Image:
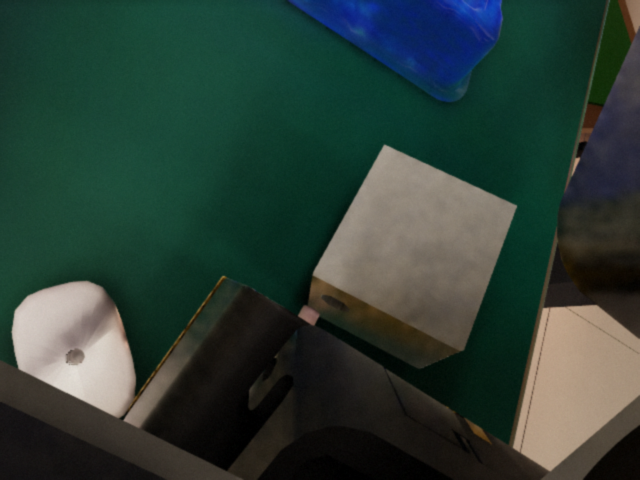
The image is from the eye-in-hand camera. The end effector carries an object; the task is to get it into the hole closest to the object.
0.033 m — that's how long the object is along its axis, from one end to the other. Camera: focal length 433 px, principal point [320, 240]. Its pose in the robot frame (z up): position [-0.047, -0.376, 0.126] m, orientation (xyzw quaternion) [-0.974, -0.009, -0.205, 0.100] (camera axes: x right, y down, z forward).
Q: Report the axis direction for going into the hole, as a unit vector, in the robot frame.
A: [0.52, 0.85, 0.00]
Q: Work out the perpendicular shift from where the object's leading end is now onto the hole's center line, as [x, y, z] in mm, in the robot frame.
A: [0.7, -0.4, 11.9]
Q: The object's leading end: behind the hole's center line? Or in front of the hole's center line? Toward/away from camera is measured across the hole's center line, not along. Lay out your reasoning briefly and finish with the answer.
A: Leading end at [312, 309], hole at [335, 303]
Gap along the axis ≈ 1.6 mm
Pushed straight in, it lands at [314, 304]
Its miss has a component of 10.4 px away from the viewer
Scale that way ≈ 0.96 px/mm
Offset = 10.4 / 0.96 = 10.8 mm
Answer: Behind
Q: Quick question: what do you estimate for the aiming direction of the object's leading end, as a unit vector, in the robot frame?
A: [0.51, 0.86, 0.07]
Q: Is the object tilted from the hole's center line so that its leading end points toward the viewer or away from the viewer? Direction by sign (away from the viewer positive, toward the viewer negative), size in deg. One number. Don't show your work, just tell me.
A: -4
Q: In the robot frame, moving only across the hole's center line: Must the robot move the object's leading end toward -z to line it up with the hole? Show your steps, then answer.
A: Move to the right ≈ 4.8 mm, along [0.80, -0.49, 0.33]
Move away from the viewer ≈ -10.9 mm, along [0.29, -0.17, -0.94]
z: 4.8 × 0.33 + -10.9 × -0.94 = 11.8 mm
Answer: No
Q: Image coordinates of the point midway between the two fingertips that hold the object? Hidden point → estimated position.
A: [293, 342]
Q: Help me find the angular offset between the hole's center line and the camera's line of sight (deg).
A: 74 deg
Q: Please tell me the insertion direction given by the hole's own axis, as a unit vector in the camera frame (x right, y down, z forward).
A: [0.46, -0.81, 0.38]
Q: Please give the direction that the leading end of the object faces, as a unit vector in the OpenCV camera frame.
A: [0.48, -0.82, 0.31]
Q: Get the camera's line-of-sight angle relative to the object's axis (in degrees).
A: 80 deg
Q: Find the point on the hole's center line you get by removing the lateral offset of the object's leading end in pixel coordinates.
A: [332, 308]
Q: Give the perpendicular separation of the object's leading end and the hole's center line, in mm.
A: 11.9 mm
